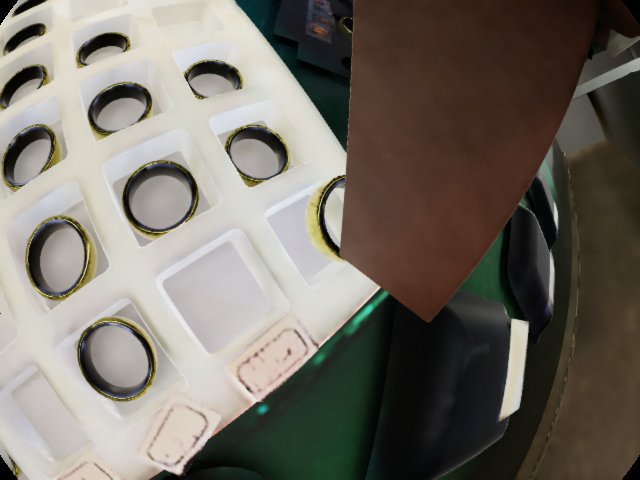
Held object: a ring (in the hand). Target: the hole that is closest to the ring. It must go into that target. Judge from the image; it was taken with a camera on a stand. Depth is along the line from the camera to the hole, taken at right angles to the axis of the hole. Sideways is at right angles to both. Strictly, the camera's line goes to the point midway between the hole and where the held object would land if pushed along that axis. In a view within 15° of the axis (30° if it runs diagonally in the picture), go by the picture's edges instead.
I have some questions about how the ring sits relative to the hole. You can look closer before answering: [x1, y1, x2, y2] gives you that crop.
[220, 160, 400, 340]
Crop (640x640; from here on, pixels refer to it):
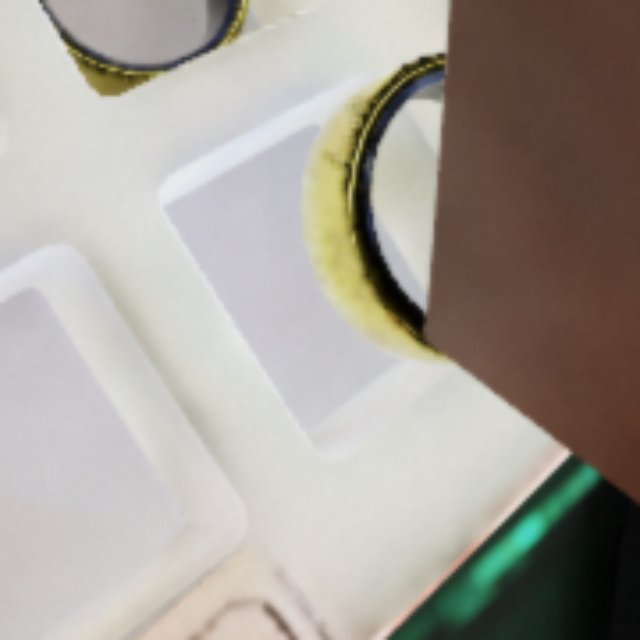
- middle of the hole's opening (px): (355, 252)
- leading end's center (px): (429, 217)
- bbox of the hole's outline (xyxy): [151, 67, 522, 467]
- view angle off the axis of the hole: 33.5 degrees
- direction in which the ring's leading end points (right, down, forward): [-0.50, 0.07, 0.86]
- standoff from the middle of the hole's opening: 11.7 mm
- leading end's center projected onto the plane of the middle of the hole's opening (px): (356, 252)
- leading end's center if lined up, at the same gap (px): (428, 217)
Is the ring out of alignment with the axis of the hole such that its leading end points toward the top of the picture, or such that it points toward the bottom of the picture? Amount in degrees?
7.4 degrees up
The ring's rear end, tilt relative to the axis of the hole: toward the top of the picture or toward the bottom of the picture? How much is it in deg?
7.4 degrees down
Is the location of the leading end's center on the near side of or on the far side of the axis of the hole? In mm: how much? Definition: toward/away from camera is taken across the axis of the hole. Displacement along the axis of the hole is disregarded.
0.1 mm to the far side
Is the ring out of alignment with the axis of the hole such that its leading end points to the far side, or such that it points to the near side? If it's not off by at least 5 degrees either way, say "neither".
neither
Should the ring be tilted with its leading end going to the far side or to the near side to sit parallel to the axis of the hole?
near side
